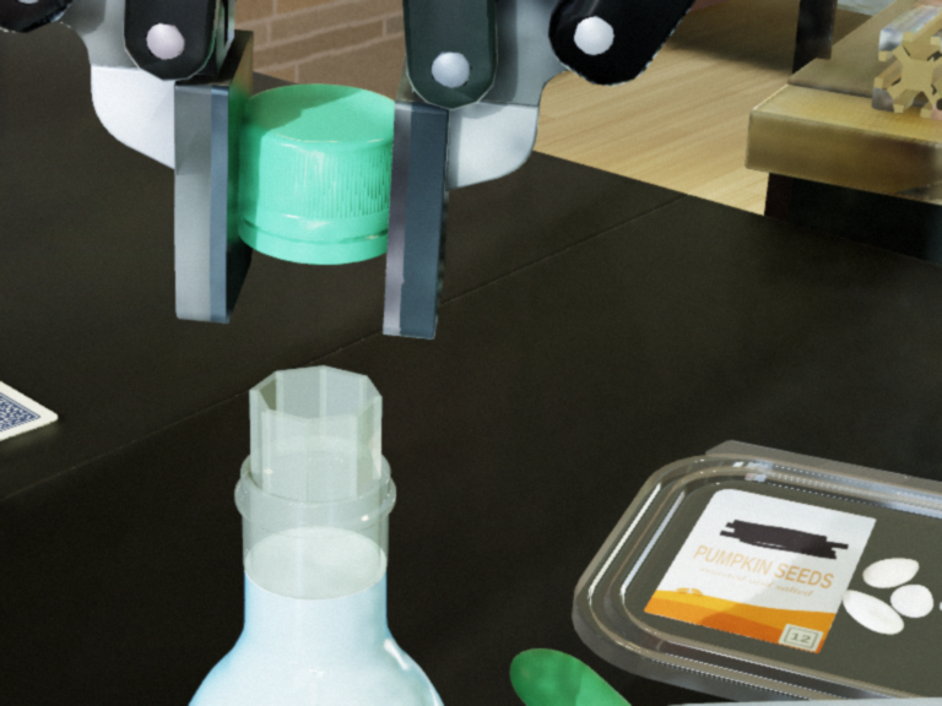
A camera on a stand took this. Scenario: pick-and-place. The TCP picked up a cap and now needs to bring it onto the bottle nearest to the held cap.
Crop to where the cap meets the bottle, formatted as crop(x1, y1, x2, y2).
crop(60, 0, 570, 510)
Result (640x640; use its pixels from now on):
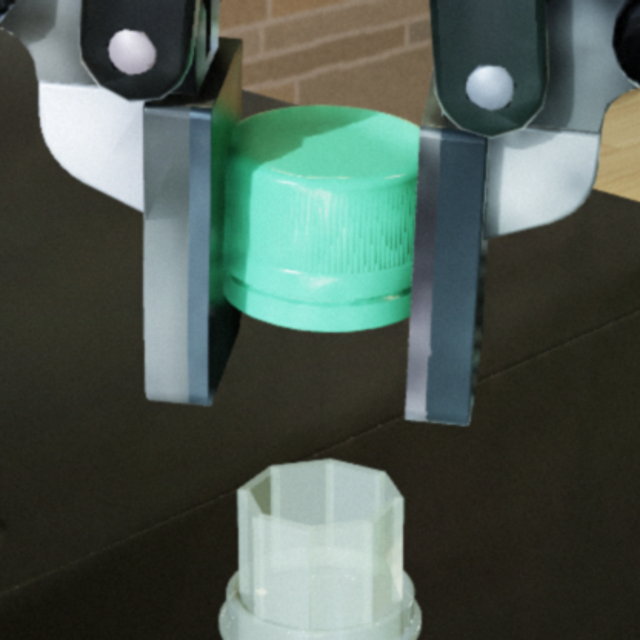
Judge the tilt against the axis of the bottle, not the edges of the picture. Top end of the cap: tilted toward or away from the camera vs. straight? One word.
toward
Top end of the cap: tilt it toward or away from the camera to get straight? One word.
away
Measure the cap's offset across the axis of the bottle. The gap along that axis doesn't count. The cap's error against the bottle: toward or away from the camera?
Toward
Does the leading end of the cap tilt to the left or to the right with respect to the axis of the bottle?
Left
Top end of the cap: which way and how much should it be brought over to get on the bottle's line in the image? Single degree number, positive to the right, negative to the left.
-2°
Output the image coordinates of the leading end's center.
[326, 286]
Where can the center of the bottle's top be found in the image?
[320, 493]
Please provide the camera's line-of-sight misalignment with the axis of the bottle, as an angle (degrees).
64 degrees
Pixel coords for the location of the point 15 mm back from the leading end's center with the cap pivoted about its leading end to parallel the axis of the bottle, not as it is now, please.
[326, 164]
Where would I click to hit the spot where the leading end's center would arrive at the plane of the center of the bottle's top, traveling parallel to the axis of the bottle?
[326, 508]
